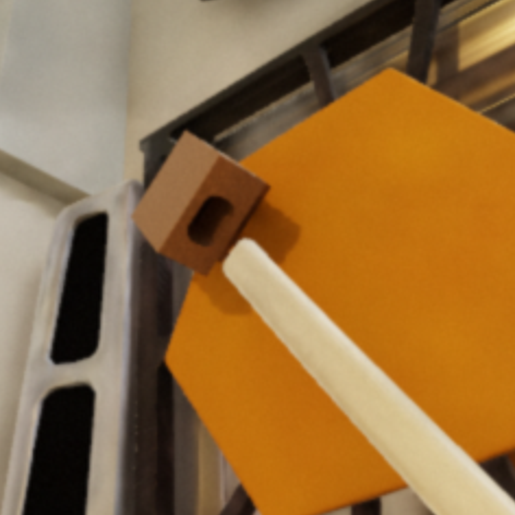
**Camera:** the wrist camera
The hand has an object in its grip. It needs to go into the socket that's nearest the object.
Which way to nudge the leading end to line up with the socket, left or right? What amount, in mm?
Left, 2.1 mm
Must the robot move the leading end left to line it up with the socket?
Yes
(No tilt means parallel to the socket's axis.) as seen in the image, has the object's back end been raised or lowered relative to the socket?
it's been lowered.
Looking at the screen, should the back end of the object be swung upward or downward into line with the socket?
upward
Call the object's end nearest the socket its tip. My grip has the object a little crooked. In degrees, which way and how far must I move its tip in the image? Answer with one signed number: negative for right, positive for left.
-7°
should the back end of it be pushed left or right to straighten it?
left
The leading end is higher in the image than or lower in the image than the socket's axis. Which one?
Lower
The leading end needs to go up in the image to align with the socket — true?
Yes
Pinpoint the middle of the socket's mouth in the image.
(211, 221)
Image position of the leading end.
(235, 253)
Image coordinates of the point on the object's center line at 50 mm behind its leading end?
(312, 335)
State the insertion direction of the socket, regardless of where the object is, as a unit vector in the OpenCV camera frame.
[-0.46, -0.31, 0.83]
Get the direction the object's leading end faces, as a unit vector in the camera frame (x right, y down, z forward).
[-0.55, -0.46, 0.69]
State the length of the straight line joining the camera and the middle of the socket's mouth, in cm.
25.8 cm
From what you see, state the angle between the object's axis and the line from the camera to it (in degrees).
43°
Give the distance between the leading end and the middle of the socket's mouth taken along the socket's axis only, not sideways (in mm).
19.9 mm
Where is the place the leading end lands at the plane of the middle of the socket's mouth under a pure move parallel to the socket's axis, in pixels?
(217, 235)
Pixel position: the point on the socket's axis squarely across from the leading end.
(229, 239)
